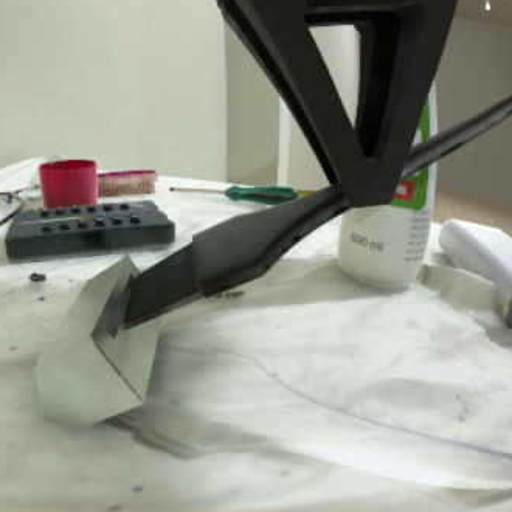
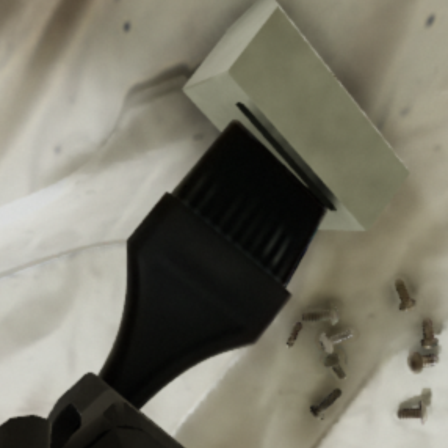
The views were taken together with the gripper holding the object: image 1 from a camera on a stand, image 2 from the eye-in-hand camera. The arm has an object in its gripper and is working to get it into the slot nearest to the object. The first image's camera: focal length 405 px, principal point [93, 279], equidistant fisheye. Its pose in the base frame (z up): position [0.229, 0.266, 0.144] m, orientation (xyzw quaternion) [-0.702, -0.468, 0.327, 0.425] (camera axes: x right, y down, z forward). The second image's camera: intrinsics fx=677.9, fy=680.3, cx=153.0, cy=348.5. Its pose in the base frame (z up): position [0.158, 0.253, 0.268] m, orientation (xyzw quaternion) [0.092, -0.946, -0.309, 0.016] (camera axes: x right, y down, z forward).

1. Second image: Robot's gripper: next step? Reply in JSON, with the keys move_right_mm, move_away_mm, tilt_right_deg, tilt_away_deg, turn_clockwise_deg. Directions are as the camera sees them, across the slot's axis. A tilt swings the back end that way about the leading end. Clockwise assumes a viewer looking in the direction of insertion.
{"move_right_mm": -0.1, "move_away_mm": -0.2, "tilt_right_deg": -1, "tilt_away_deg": -6, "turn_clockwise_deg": 0}
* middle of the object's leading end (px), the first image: [129, 300]
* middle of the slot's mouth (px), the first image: [124, 302]
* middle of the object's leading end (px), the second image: [284, 165]
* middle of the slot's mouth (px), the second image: [288, 159]
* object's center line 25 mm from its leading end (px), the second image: [233, 233]
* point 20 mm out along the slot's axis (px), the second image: [248, 212]
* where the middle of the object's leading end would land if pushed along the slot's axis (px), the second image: [288, 159]
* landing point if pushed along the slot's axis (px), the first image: [124, 302]
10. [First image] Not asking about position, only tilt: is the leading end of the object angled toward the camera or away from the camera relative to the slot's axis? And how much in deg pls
5 degrees toward
